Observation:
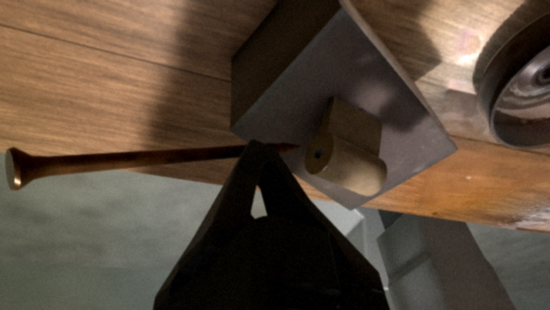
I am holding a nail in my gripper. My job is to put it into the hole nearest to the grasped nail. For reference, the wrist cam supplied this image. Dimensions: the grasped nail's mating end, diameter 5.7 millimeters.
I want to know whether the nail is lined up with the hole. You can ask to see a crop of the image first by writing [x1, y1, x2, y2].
[240, 90, 340, 190]
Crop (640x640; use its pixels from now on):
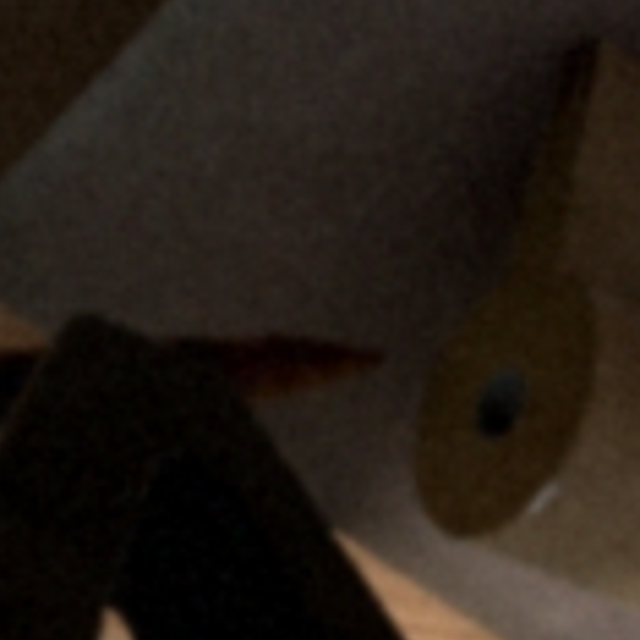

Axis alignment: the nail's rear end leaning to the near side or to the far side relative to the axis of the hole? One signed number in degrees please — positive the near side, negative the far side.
25

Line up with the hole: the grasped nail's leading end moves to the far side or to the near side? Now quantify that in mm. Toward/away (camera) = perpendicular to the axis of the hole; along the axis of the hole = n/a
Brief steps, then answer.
Leading end at (378, 358), hole at (500, 403)
Gap along the axis ≈ 12.2 mm
Pushed straight in, it lands at (484, 404)
Its miss has a component of 14.4 px to the far side
Scale that way ≈ 6.12 px/mm
Offset = 14.4 / 6.12 = 2.4 mm
Answer: near side, 2.4 mm

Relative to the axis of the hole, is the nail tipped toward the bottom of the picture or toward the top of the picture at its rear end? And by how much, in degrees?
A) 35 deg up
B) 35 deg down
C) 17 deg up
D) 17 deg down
D
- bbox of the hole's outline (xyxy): [476, 369, 523, 438]
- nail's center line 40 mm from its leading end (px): (51, 384)
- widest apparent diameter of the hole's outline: 73 px
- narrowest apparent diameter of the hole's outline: 41 px
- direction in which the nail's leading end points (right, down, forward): [0.67, -0.07, 0.74]
